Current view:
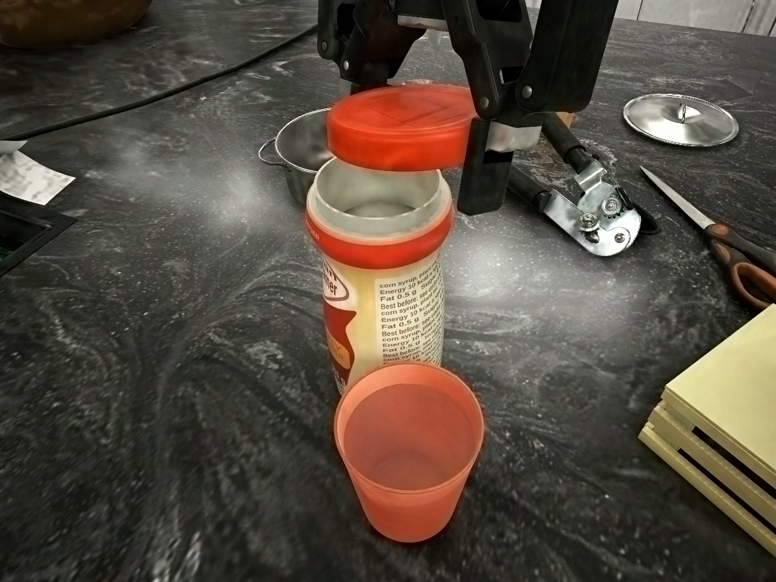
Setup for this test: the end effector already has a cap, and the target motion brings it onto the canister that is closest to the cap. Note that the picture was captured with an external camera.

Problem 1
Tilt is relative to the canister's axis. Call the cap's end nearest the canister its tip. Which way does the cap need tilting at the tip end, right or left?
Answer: Left
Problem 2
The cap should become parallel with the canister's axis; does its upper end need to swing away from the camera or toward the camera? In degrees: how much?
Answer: 10° toward
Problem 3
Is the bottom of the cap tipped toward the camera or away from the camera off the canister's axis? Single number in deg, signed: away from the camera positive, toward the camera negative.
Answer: -10
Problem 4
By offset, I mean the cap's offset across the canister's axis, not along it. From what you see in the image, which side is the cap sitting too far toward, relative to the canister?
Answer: The right
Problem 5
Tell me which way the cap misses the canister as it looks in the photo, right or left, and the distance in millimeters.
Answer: Right, 16.5 millimeters
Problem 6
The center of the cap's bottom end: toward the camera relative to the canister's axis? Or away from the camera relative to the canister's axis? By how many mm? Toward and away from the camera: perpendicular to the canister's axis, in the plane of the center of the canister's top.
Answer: 14.6 mm toward
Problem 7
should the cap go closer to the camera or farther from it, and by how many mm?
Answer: farther from the camera, 14.6 mm
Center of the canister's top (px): (378, 179)
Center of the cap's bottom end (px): (412, 138)
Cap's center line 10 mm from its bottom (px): (412, 115)
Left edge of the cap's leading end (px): (328, 142)
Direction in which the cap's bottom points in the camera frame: [0.05, 0.82, 0.57]
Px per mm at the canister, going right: 2.0
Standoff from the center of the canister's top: 30.6 mm
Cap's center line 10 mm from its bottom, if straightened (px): (413, 117)
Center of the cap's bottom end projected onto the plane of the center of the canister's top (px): (412, 195)
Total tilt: 10°
